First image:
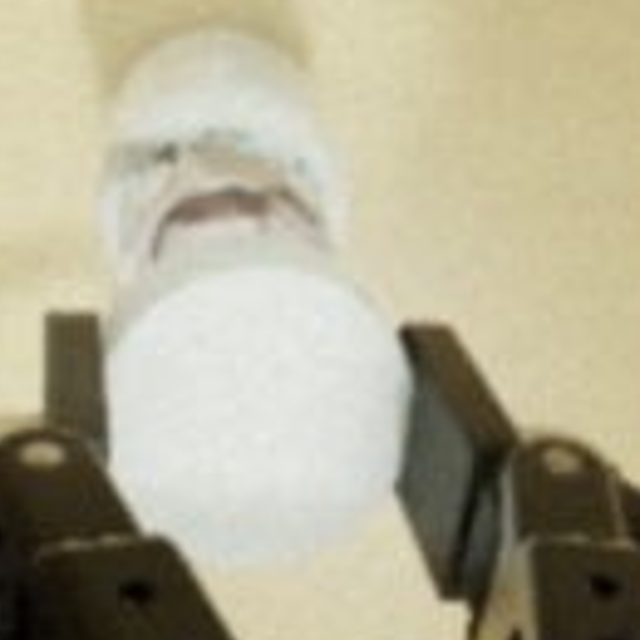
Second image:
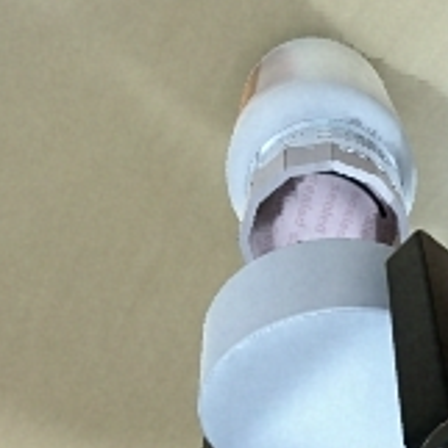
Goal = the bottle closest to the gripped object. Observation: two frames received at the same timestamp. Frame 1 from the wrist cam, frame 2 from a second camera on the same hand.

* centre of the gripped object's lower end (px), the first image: (240, 381)
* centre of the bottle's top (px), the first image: (232, 281)
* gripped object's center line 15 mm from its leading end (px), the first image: (254, 421)
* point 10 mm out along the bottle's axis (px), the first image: (234, 304)
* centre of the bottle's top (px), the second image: (327, 247)
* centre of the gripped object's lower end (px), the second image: (335, 343)
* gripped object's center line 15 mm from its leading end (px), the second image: (343, 407)
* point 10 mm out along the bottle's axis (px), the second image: (329, 268)
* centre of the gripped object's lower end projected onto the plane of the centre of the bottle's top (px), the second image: (326, 246)
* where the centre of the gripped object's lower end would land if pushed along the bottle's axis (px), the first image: (232, 281)

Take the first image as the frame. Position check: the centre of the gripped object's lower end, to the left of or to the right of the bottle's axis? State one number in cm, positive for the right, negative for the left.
+0.01

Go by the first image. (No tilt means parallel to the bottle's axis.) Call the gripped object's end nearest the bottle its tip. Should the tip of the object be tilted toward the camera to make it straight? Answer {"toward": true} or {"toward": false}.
{"toward": true}

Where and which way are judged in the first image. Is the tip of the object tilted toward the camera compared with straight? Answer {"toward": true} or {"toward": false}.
{"toward": false}

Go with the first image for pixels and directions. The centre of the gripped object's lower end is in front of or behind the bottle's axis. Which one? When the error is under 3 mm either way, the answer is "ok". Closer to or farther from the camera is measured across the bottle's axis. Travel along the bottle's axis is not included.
ok
